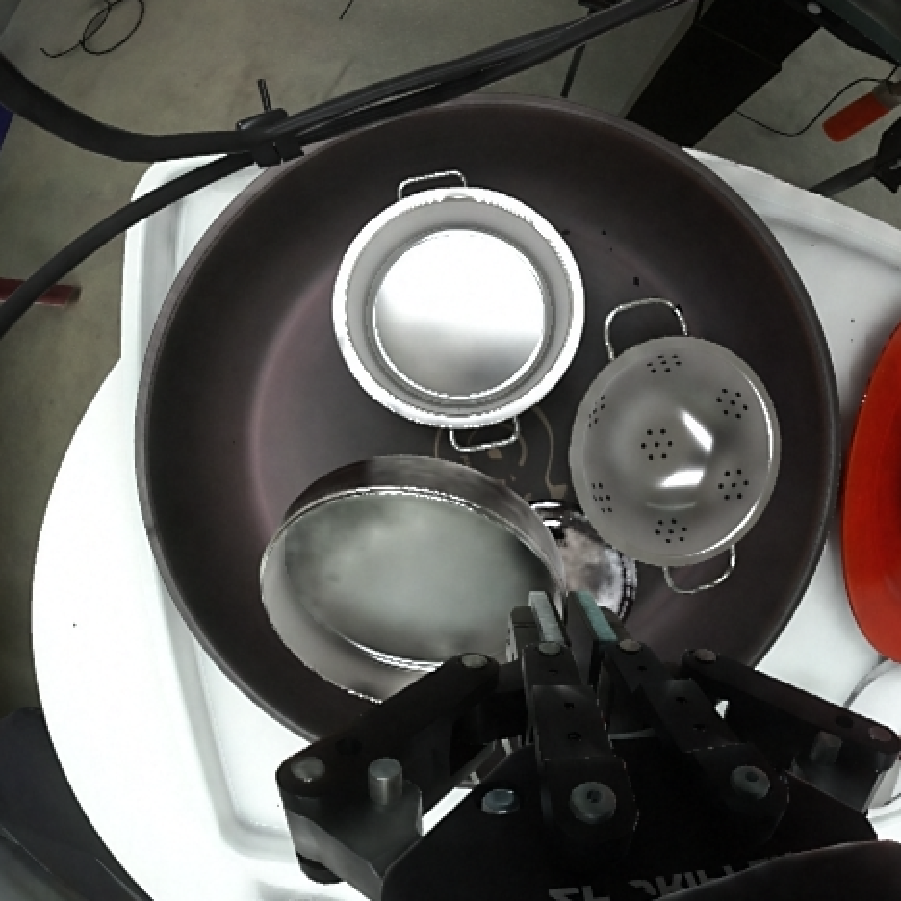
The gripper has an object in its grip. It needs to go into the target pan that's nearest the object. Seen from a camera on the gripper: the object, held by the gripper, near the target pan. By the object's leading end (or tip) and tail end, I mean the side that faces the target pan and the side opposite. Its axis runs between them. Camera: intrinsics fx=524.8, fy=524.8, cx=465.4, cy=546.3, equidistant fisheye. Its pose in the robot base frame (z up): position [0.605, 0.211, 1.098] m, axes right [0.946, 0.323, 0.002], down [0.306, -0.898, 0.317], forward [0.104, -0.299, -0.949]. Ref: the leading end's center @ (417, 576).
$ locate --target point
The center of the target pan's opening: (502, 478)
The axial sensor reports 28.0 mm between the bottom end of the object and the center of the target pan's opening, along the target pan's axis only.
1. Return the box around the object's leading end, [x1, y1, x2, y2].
[286, 455, 557, 663]

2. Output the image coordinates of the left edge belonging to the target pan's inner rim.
(146, 480)

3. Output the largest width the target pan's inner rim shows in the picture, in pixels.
688 px

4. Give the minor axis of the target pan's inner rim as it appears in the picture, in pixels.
673 px

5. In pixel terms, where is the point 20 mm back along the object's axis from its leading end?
(408, 619)

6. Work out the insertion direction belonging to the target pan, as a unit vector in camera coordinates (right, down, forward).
[0.00, -0.32, 0.95]

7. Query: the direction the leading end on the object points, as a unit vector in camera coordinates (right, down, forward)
[0.07, -0.62, 0.78]

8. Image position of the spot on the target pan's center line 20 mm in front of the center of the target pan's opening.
(506, 490)

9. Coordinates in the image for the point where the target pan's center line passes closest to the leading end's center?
(508, 495)

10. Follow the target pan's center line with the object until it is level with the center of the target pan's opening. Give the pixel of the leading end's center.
(423, 550)

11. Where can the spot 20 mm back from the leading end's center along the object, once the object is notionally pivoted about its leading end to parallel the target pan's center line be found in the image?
(412, 601)

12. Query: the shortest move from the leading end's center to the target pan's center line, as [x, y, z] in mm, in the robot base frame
[19.3, 36.2, 0.0]

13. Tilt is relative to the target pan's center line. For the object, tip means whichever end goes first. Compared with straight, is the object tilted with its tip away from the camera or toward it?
It's tilted with its tip toward the camera.

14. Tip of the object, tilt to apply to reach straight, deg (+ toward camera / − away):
-20°

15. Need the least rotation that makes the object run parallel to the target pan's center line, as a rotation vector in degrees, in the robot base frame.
[-21, -2, 0]

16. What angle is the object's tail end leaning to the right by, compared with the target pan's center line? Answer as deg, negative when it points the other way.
-4

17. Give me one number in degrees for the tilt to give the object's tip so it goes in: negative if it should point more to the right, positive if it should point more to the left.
+4°

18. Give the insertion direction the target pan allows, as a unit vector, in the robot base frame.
[0.00, 0.00, -1.00]

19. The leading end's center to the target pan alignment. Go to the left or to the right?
right

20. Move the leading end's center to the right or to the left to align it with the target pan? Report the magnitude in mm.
right, 29.4 mm

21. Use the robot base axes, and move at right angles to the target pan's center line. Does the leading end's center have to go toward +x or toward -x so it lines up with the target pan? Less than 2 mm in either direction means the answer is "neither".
+x

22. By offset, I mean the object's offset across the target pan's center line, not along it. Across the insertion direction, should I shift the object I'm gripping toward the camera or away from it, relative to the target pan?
I should shift it toward the camera.

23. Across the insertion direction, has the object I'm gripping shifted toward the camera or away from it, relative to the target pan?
It has shifted away from the camera.
